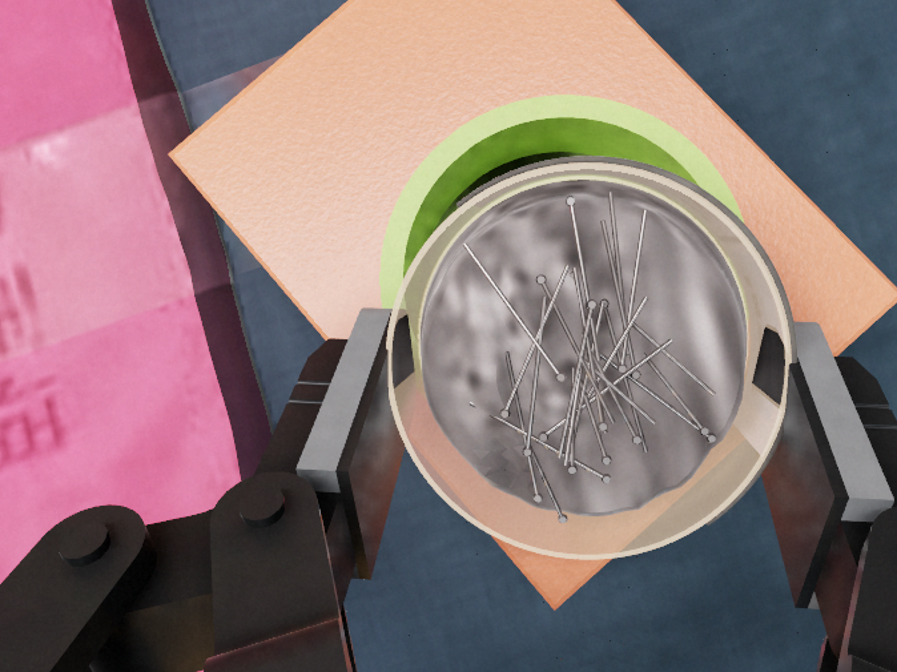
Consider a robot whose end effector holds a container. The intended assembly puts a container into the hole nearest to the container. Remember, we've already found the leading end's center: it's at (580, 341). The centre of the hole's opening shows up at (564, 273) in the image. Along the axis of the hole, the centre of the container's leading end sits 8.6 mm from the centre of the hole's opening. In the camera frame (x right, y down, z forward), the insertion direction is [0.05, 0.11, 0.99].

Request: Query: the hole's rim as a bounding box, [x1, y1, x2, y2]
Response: [403, 117, 728, 437]
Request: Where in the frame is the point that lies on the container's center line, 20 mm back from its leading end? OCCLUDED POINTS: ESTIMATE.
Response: (583, 361)
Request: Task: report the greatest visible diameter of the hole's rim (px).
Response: 325
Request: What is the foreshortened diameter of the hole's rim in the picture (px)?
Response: 318
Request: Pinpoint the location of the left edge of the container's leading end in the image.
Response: (417, 341)
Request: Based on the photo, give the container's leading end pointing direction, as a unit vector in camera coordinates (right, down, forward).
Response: [0.09, -0.12, 0.99]
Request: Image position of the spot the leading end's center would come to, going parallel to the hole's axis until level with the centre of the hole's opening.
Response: (577, 345)
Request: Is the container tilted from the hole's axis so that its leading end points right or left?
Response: right
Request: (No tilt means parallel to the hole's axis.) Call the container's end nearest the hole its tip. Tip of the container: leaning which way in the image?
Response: Right
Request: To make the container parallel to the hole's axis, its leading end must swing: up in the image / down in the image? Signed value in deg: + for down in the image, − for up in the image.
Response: 13.2
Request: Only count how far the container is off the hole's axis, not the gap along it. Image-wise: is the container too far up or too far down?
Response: Too far down
